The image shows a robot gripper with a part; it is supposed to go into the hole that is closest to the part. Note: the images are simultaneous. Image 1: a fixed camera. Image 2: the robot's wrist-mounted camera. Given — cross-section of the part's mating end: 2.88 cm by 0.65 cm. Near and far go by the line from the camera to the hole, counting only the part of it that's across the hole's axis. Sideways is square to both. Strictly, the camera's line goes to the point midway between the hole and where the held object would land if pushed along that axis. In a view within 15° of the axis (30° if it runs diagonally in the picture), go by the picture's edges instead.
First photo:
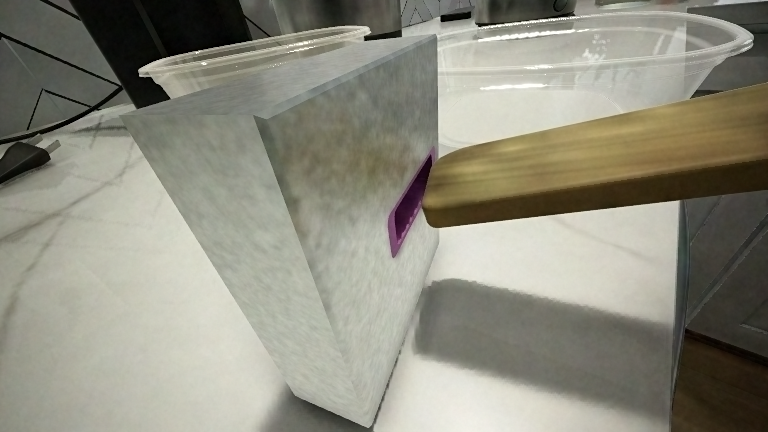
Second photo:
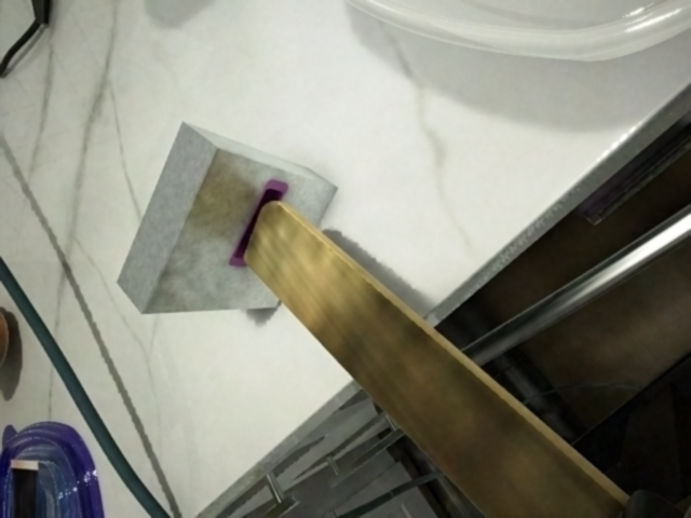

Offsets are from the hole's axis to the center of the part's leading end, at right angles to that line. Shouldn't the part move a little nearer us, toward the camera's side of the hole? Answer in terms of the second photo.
No
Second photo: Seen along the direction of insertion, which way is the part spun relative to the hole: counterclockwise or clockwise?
It's spun counterclockwise.
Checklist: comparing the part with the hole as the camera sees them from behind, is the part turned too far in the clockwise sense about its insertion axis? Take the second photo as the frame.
No
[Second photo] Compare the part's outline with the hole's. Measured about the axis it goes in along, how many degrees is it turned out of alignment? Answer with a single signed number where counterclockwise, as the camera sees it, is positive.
+2 degrees
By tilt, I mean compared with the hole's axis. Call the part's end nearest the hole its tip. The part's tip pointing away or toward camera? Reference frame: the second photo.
away
